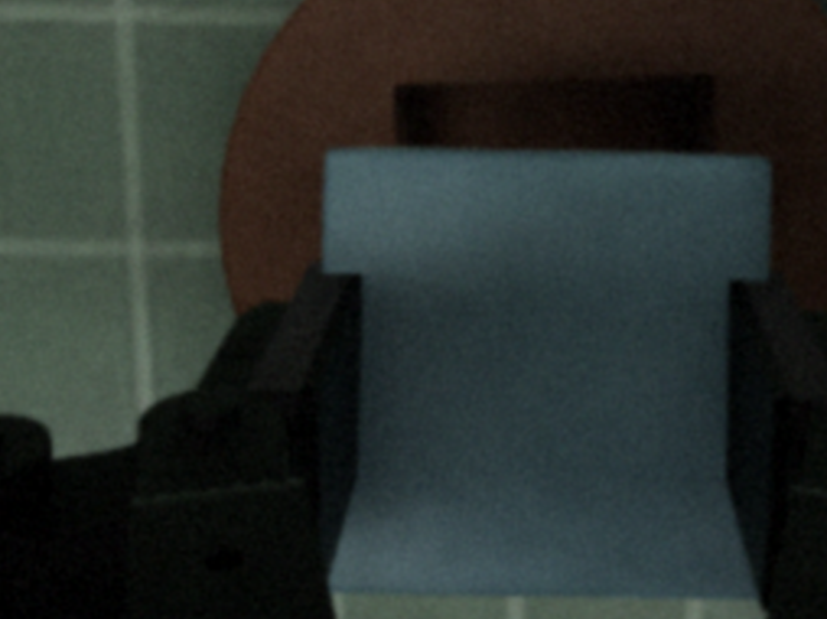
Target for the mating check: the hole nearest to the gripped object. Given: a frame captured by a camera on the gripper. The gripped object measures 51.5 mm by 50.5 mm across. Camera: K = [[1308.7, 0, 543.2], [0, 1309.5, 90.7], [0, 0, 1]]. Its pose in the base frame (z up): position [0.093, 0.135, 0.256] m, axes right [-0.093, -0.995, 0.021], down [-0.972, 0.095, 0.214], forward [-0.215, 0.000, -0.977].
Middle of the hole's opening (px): (558, 230)
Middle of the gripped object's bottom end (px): (540, 315)
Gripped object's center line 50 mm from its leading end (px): (544, 371)
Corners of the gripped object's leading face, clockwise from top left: (376, 147), (710, 153), (706, 484), (368, 479)
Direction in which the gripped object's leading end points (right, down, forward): [-0.01, 0.04, 1.00]
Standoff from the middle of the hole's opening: 3.27 cm
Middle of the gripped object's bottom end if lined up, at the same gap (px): (565, 298)
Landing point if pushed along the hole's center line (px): (537, 245)
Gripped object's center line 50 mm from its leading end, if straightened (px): (549, 479)
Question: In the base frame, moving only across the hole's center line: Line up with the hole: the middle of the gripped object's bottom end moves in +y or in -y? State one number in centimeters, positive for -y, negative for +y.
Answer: 0.39
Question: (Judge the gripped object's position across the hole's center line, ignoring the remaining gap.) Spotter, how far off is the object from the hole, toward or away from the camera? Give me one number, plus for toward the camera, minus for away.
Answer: -2.4 mm
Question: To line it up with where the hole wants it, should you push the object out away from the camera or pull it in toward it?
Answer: Pull in
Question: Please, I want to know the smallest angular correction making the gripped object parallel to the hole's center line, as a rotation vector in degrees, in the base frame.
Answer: [-1, -15, 0]
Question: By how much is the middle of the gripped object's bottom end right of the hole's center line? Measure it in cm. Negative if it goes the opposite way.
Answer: -0.39
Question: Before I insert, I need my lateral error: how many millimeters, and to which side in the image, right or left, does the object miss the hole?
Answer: 3.9 mm, left
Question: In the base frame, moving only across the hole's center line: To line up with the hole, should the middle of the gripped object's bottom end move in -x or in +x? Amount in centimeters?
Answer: +x, 0.24 cm
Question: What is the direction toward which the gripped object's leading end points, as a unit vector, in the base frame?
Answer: [-0.25, 0.01, -0.97]
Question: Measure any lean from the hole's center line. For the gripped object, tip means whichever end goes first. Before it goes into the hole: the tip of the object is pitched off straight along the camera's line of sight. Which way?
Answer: Away from the lens
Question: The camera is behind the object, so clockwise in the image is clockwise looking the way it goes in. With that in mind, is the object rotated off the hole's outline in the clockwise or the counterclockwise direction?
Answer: It's rotated off in the clockwise direction.
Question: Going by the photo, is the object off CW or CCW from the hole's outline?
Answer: It's off 3° CW.
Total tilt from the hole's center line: 15 degrees
